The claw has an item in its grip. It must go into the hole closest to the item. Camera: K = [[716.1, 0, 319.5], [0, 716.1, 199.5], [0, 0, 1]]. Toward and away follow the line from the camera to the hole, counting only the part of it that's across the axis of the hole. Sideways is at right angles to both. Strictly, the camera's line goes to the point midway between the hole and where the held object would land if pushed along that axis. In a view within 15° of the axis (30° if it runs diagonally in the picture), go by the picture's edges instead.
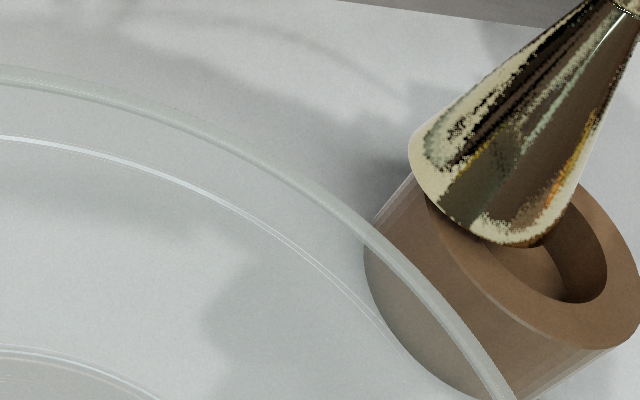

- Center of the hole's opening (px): [537, 228]
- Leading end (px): [483, 181]
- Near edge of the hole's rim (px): [503, 266]
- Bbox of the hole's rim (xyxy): [464, 162, 607, 303]
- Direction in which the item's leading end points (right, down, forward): [-0.38, 0.66, 0.65]
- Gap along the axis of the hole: 2.9 mm
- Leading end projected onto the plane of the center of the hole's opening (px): [478, 187]
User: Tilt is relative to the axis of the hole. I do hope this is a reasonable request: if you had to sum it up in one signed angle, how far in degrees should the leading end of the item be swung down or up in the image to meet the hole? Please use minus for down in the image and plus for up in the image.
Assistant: +4°
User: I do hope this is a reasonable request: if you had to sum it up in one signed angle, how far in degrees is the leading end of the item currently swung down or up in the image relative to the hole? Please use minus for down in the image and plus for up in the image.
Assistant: -4°
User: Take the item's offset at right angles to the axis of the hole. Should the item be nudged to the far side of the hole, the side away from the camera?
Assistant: Yes
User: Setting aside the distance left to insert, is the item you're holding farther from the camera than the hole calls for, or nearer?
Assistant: Nearer
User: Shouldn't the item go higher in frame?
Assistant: No
